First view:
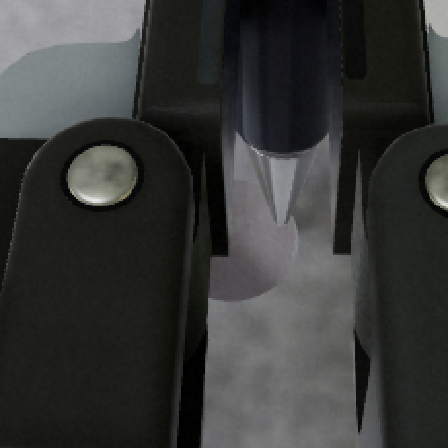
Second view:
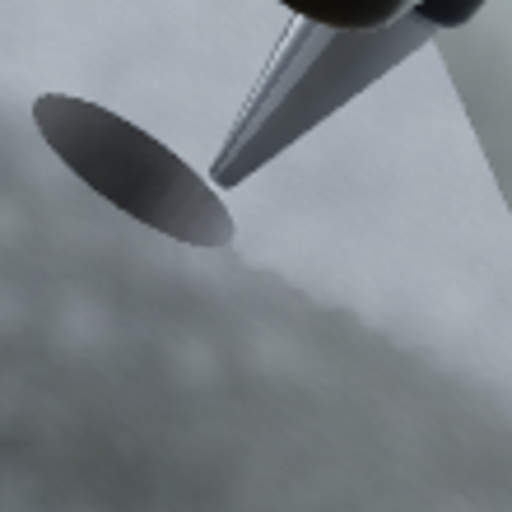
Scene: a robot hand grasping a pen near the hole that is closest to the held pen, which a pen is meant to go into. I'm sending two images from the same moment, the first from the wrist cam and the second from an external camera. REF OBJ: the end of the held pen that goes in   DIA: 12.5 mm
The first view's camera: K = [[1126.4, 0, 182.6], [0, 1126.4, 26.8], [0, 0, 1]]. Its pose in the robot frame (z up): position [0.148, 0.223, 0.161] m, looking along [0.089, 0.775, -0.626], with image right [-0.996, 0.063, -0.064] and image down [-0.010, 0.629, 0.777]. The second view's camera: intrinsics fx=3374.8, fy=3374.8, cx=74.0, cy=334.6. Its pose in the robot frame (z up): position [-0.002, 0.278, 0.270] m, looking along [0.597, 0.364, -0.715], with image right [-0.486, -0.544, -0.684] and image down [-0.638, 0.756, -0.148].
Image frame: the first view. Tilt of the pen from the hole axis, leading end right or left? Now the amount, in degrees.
0°
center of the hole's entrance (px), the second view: (134, 170)
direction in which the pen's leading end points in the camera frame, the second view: [-0.63, 0.73, 0.27]
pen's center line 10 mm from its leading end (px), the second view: (305, 80)
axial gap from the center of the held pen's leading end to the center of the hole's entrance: 4.2 mm
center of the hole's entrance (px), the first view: (230, 238)
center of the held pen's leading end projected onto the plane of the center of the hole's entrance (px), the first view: (281, 236)
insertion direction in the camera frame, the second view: [-0.54, 0.76, 0.36]
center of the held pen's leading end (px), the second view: (216, 183)
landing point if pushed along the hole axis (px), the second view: (185, 227)
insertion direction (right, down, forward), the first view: [0.06, 0.63, 0.77]
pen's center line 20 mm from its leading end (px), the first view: (282, 118)

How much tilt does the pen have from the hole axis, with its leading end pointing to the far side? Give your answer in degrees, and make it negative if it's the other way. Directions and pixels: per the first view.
-8

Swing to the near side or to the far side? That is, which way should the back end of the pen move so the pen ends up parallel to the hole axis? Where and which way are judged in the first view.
near side
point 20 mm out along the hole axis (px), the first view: (225, 157)

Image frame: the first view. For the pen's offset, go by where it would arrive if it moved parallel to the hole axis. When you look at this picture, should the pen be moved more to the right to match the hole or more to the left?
left

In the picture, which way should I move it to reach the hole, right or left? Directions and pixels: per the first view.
left
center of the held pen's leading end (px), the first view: (281, 220)

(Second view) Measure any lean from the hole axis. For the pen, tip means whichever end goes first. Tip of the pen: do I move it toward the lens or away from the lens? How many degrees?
Away from the lens, 6°
